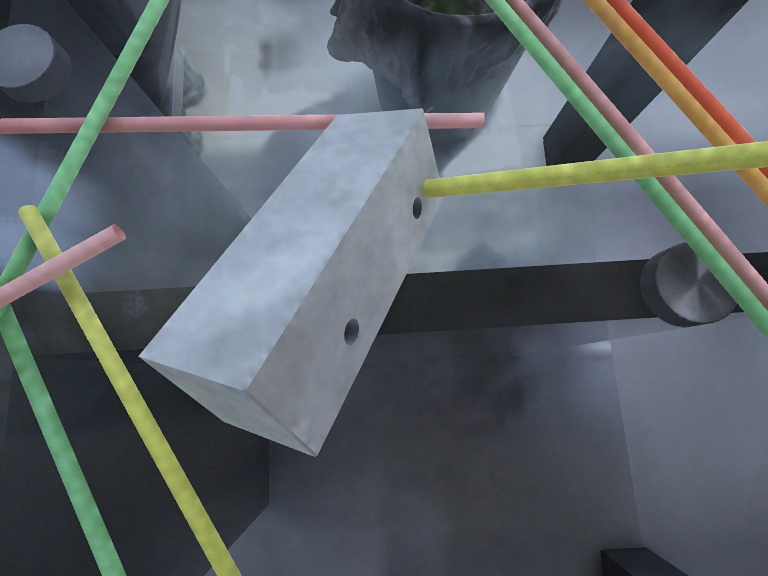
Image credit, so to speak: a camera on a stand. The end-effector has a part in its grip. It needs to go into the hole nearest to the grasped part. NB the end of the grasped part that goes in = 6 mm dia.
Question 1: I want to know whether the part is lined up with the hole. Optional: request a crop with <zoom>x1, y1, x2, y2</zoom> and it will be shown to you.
<zoom>400, 110, 540, 250</zoom>
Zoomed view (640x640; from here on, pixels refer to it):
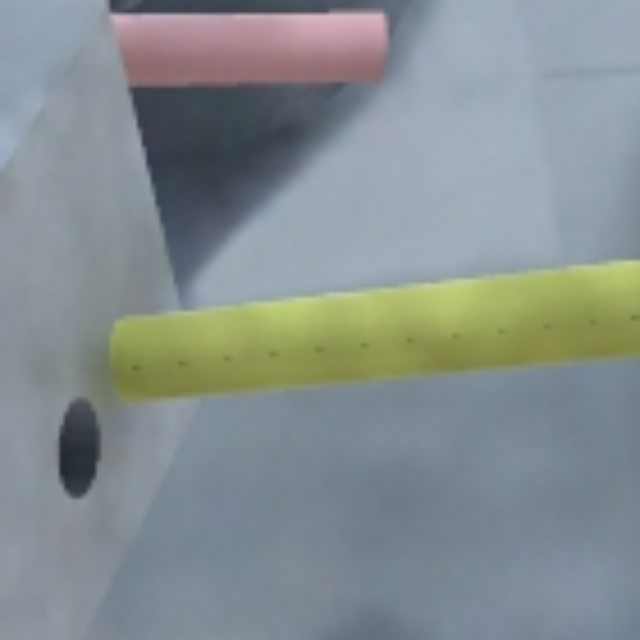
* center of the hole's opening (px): (79, 448)
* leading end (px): (125, 361)
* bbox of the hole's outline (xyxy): [58, 397, 99, 499]
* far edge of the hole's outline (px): (99, 448)
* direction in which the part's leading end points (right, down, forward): [-0.89, -0.01, 0.46]
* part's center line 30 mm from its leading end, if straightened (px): (550, 368)
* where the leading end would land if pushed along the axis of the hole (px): (100, 360)
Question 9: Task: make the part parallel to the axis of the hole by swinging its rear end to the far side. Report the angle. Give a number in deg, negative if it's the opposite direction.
-2
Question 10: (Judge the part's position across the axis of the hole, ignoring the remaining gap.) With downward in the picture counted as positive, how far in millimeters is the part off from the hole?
-6.3 mm
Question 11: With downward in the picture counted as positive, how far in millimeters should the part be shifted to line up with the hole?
+6.3 mm
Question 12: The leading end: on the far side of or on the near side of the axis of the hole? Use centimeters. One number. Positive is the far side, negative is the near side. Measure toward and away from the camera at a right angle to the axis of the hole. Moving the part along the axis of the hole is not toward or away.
0.30
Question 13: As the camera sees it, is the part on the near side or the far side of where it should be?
the far side
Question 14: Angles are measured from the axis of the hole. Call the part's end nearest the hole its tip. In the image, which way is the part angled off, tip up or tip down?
Tip down
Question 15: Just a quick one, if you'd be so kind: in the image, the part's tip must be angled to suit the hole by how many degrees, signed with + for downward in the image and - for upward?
-6°
